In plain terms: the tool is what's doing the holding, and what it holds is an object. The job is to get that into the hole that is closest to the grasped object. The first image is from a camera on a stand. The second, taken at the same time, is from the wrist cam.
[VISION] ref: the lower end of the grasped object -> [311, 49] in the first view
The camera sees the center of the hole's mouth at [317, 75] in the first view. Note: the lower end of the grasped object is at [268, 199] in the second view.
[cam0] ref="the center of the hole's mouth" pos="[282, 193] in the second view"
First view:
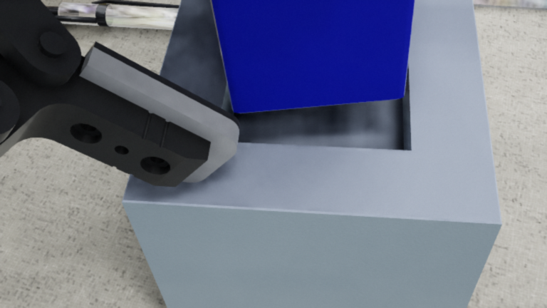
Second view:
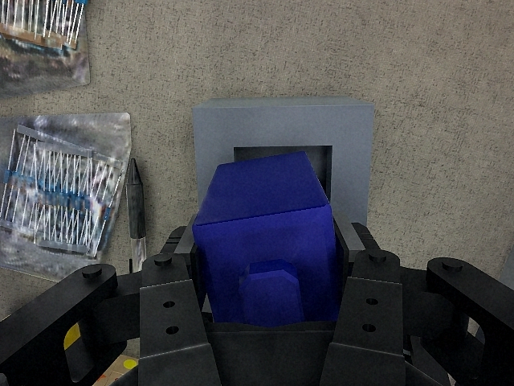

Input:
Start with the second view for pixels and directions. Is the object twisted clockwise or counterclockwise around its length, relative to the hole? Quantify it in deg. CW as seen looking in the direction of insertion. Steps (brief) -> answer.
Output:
Across its leading end, its midline runs from [225, 205] to [311, 192]
Matched to the hole, that would run from [224, 199] to [311, 198]
So it's rolled about 8° counterclockwise
Answer: 8° counterclockwise
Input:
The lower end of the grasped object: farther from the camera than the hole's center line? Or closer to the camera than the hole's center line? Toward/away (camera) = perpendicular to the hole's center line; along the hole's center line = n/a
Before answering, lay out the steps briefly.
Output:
The second view: leading end at [268, 199], hole at [282, 193]
The first view: leading end at [311, 49], hole at [317, 75]
Let g be the gap along the axis, d the offset away from the second view's camera, and s the offset to the right in the second view
s ≈ -8.0 mm
In the second view it looks 1.5 mm out along the axis: 0.29 g + 0.95 d + 0.06 s = 1.5
In the first view it looks 7.4 mm out along the axis: 0.7 g - 0.03 d - 0.71 s = 7.4
Solving: g = 2.5 mm, d = 1.3 mm
Answer: farther
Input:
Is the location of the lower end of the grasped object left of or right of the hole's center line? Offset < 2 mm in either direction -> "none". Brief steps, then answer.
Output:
Leading end at [268, 199], hole at [282, 193]
Gap along the axis ≈ 2.4 mm
Pushed straight in, it lands at [267, 197]
Its miss has a component of 15.4 px left
Scale that way ≈ 1.94 px/mm
Offset = 15.4 / 1.94 = 7.9 mm
Answer: left
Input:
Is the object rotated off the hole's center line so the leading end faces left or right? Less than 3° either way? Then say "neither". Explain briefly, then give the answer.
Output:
Leading end at [268, 199]
50 mm back along its center line: [269, 241]
If it were straight, that would be at [270, 237]
The difference has a component of 0.7 px left
At about 2.55 px/mm, that's 0.7 / 2.55 = 0.3 mm
Its rear end leans asin(0.3 / 50) = 0° that way
Answer: neither
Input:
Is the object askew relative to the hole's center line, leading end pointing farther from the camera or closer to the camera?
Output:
closer
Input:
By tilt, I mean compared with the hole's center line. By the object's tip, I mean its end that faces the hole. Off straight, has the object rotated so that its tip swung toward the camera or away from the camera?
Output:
Toward the camera
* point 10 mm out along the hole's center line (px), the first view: [317, 48]
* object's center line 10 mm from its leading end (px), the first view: [310, 21]
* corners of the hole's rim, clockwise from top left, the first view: [239, 13], [407, 17], [412, 151], [214, 142]
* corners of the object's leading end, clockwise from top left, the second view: [216, 164], [305, 149], [316, 231], [233, 244]
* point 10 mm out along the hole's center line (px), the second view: [284, 199]
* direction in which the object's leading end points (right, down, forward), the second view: [0.01, -0.32, 0.95]
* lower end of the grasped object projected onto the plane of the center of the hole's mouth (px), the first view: [311, 55]
